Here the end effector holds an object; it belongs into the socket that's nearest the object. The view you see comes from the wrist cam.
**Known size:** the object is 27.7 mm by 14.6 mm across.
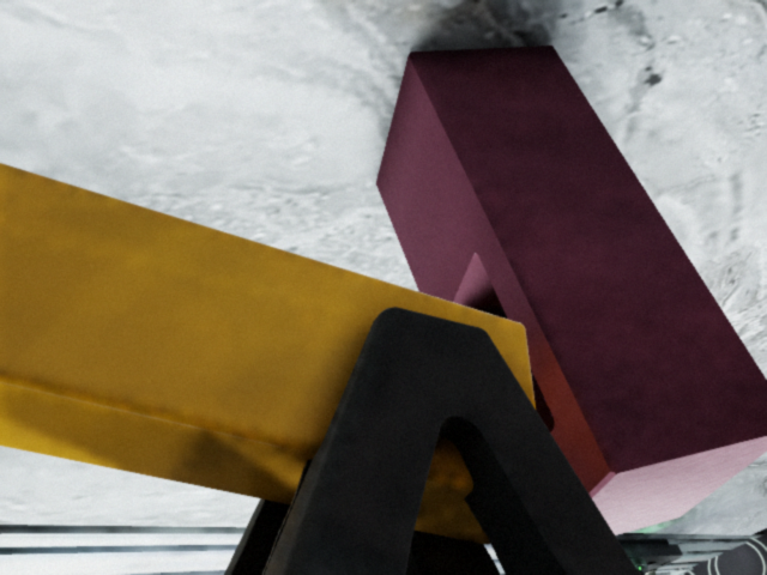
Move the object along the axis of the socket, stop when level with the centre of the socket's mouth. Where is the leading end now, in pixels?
(563, 419)
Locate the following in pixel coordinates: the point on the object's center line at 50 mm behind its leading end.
(143, 336)
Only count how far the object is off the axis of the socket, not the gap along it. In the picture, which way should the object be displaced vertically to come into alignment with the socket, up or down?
Up
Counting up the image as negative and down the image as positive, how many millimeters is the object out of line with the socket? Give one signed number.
+10.2 mm
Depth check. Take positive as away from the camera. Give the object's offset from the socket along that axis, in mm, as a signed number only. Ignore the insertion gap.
-17.7
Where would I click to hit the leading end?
(509, 431)
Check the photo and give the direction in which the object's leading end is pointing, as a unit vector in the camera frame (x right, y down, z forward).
[0.91, 0.28, 0.31]
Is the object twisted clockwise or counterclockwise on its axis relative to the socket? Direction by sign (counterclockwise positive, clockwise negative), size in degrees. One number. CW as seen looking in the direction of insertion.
1
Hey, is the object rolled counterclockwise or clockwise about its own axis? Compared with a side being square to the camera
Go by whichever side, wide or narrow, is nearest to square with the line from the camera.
counterclockwise
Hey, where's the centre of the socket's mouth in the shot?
(495, 363)
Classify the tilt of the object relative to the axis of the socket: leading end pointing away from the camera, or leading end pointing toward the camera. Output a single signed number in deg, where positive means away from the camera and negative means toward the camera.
6
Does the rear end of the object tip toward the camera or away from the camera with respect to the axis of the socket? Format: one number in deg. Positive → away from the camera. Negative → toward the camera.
-6
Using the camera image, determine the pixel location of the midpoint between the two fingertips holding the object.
(397, 372)
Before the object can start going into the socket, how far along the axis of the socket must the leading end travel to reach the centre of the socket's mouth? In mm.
8.5 mm
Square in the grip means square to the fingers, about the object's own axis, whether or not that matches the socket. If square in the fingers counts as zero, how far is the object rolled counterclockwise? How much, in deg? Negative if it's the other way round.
2
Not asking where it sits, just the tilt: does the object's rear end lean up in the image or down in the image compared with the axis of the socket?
up
